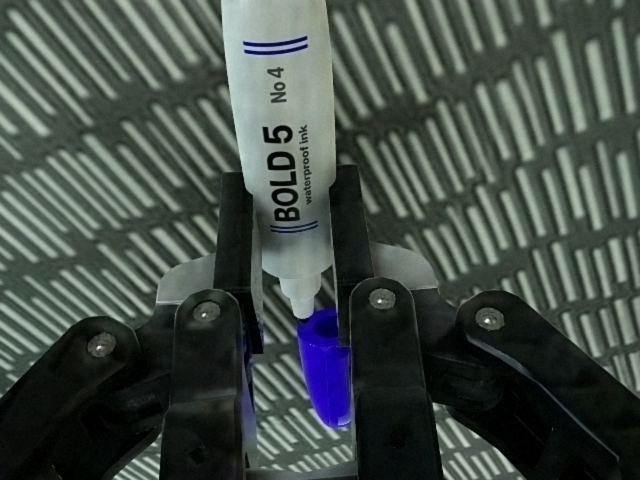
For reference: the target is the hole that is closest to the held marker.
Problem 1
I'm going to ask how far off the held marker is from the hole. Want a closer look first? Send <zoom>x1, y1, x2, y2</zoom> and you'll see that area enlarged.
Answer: <zoom>240, 220, 410, 390</zoom>
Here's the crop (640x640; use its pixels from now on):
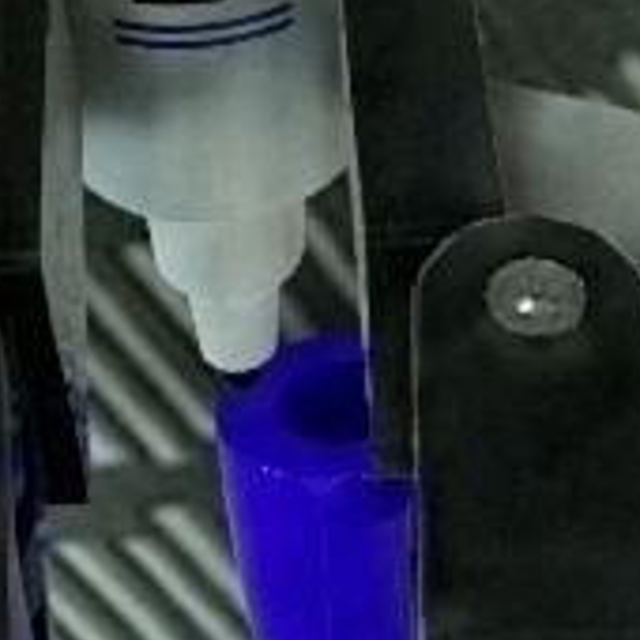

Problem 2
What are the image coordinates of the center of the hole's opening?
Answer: (348, 402)

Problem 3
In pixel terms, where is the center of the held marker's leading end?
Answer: (243, 391)

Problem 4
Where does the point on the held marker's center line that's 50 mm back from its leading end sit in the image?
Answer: (206, 36)

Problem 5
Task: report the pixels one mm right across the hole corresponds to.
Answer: 11.9

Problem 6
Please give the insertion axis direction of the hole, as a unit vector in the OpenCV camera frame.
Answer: [0.06, 0.75, 0.66]

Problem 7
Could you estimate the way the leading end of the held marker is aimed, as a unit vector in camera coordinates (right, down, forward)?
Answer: [0.03, 0.57, 0.82]

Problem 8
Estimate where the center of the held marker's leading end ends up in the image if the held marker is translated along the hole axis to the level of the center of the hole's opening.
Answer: (247, 422)

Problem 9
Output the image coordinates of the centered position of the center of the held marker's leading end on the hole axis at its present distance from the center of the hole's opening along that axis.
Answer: (346, 371)

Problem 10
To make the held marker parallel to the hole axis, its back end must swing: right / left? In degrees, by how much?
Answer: Left, 1 degree

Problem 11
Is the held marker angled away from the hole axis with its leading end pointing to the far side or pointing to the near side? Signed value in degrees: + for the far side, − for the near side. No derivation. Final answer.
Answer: 13

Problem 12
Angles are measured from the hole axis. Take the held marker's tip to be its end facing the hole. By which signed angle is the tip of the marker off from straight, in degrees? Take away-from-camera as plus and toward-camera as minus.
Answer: +13°

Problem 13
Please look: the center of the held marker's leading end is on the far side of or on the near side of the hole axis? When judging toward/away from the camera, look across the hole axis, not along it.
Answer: Near side
